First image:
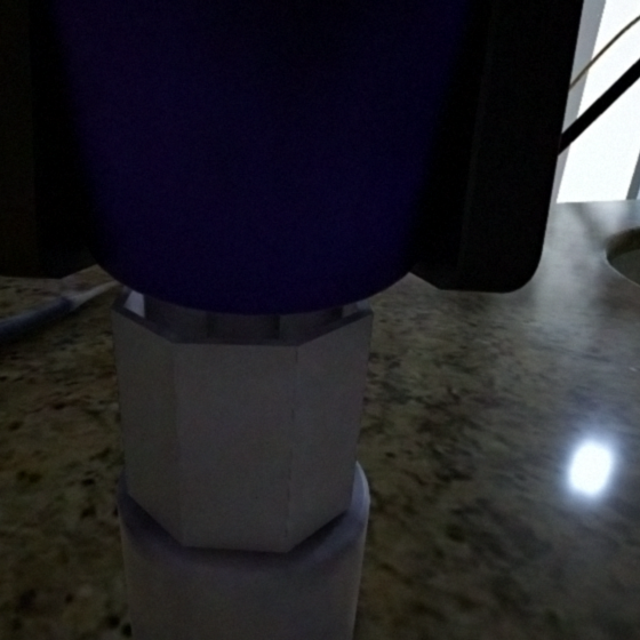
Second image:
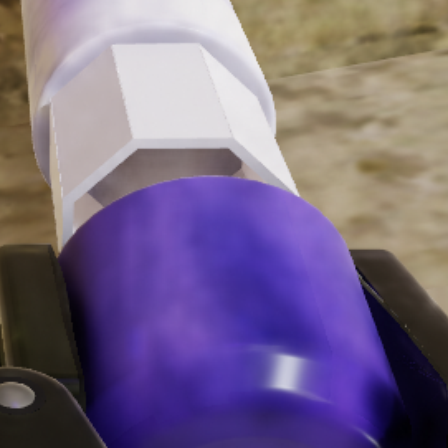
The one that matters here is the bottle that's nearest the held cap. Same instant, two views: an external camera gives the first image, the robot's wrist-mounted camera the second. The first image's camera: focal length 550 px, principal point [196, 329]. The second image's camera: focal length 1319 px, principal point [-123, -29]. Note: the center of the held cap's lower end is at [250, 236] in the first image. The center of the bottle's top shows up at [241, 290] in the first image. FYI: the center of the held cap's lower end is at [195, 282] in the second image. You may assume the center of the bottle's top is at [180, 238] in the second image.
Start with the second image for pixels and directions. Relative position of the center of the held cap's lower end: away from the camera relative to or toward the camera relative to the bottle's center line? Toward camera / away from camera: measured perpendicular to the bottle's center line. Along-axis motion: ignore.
Away

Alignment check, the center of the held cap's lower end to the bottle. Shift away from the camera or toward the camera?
Toward

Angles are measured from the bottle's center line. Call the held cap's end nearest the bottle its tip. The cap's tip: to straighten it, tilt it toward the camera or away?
Away, by 10°.

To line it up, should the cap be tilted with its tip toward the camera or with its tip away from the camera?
Tilt it 10° with its tip away from the camera.

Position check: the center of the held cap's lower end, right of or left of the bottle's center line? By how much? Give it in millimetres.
Right, 0.5 mm

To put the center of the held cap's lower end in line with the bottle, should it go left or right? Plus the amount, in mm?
Left, 0.5 mm
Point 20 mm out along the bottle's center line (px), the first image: [243, 113]
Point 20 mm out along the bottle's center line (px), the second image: [206, 338]
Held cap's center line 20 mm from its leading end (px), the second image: [228, 417]
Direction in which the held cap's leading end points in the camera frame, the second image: [0.03, -0.53, 0.85]
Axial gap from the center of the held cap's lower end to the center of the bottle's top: 7.1 mm
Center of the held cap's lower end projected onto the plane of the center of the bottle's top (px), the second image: [187, 249]
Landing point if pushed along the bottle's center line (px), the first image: [249, 295]

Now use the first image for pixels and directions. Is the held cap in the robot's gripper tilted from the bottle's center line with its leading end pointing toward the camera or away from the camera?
Away

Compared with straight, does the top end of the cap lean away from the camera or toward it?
toward
